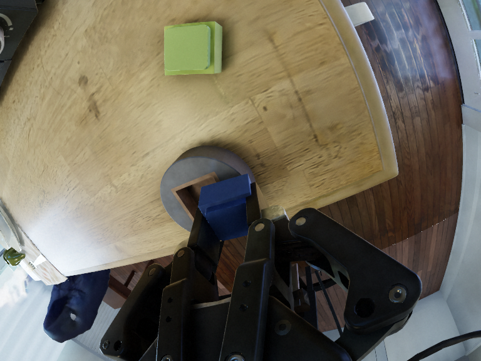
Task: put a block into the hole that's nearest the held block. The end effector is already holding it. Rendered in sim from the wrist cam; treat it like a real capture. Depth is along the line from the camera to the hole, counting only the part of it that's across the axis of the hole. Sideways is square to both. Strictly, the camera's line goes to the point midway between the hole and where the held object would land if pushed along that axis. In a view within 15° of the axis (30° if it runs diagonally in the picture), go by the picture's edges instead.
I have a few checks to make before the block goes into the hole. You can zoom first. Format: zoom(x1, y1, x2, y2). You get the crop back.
zoom(120, 80, 350, 310)
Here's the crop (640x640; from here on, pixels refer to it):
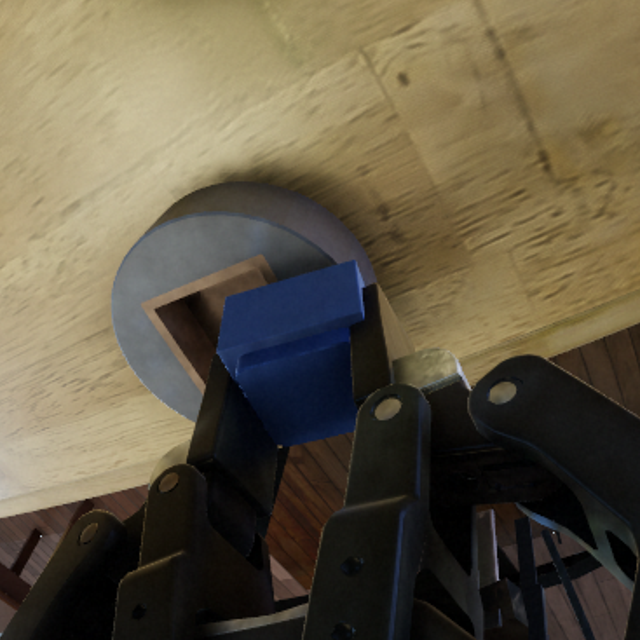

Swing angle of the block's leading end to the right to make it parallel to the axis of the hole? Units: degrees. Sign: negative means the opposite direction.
12

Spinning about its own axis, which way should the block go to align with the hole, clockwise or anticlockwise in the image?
It should go anticlockwise.

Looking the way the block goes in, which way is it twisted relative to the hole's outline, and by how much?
Clockwise, 9°

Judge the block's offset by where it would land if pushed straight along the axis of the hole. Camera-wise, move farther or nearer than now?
Farther

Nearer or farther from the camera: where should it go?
farther

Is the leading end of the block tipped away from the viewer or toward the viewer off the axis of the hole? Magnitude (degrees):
Toward, 2°
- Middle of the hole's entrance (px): (235, 340)
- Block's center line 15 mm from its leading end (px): (311, 371)
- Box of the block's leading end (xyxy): [224, 258, 390, 388]
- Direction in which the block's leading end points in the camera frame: [-0.04, -0.57, 0.82]
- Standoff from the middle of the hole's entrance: 5 mm
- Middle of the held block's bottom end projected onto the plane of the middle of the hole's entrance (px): (314, 317)
